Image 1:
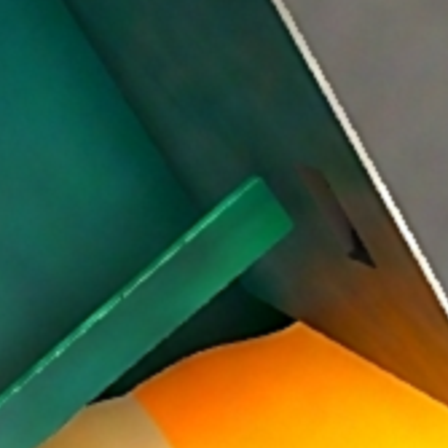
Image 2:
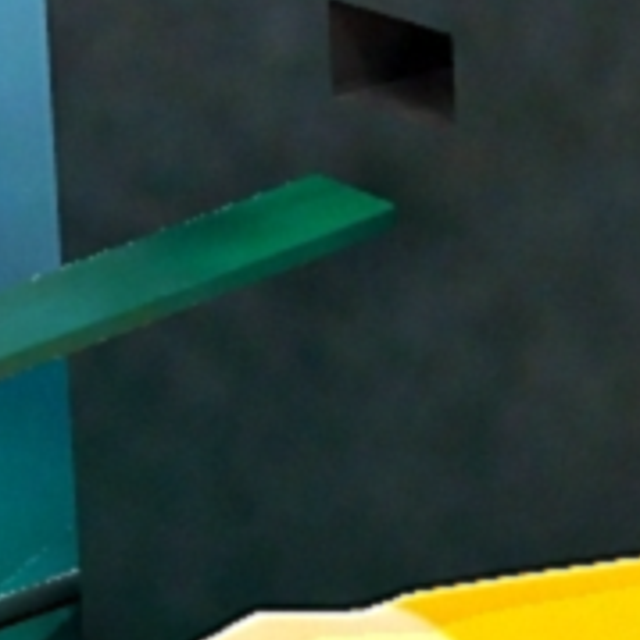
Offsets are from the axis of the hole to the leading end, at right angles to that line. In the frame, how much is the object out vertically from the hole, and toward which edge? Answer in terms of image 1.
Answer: 5.3 mm, toward the top edge
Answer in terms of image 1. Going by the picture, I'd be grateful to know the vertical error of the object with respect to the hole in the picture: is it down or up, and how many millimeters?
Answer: Up, 5.3 mm
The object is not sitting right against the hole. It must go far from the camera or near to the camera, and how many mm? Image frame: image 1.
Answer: Near to the camera, by 7.8 mm.
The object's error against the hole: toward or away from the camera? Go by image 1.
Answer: Away
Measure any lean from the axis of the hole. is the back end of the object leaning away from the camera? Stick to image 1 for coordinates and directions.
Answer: yes
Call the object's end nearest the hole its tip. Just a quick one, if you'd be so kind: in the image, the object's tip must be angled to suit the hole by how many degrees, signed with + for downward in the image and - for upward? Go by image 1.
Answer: +4°
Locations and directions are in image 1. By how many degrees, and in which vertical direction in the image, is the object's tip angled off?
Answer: 4° up
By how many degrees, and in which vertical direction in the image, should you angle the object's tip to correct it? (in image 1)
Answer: 4° down
